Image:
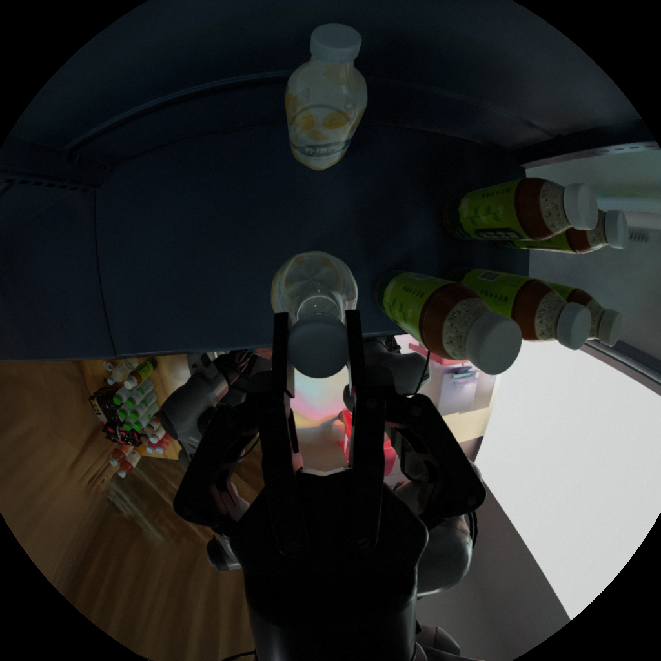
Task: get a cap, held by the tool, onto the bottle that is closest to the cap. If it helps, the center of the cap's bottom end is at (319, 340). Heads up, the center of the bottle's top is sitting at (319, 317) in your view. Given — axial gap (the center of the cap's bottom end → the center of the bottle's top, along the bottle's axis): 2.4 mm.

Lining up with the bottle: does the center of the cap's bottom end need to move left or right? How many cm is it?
Right, 0.2 cm
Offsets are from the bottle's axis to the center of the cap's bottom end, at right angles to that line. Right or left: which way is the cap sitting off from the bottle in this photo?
left
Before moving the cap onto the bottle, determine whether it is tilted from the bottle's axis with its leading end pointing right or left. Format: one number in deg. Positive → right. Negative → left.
+3.1
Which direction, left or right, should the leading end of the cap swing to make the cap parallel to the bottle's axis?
Left
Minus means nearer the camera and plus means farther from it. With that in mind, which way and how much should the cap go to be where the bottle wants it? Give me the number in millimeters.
-11 mm
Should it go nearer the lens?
Yes
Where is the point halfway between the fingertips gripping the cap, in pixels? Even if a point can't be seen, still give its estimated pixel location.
(318, 320)
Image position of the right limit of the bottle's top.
(343, 314)
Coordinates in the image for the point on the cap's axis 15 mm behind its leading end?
(319, 351)
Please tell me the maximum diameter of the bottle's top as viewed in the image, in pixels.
49 px
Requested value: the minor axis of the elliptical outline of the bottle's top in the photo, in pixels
47 px
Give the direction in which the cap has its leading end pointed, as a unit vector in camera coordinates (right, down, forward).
[-0.03, -0.30, 0.95]
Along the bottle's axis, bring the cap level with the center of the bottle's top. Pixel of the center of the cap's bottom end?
(318, 338)
